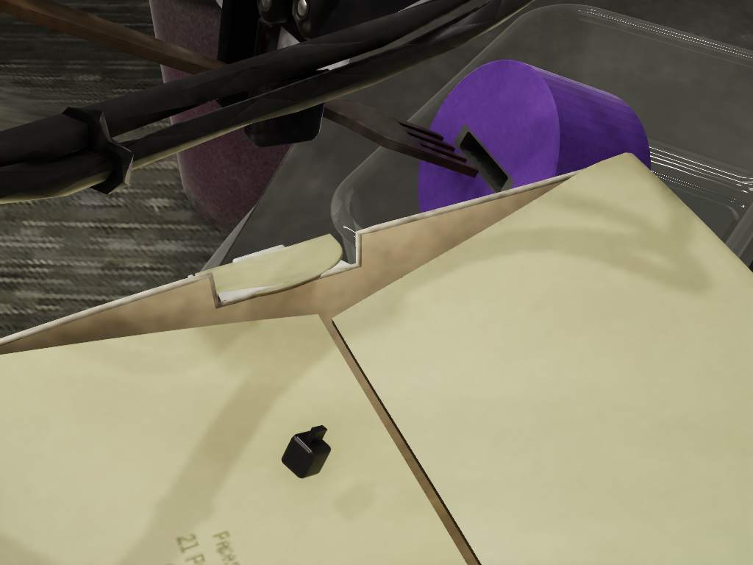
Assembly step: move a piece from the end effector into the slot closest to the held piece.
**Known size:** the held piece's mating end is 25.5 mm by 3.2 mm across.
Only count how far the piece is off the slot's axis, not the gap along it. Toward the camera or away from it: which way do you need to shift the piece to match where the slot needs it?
Toward

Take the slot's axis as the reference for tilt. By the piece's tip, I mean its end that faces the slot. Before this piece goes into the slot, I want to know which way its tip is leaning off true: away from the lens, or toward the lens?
Away from the lens

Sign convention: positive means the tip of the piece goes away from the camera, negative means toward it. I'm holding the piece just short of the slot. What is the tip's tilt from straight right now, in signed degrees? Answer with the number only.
6

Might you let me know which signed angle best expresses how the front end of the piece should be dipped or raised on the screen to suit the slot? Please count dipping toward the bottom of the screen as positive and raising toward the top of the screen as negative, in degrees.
-3°

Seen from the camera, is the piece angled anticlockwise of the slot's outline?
Yes

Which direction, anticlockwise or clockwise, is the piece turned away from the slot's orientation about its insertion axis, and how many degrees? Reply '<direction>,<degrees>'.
anticlockwise,3
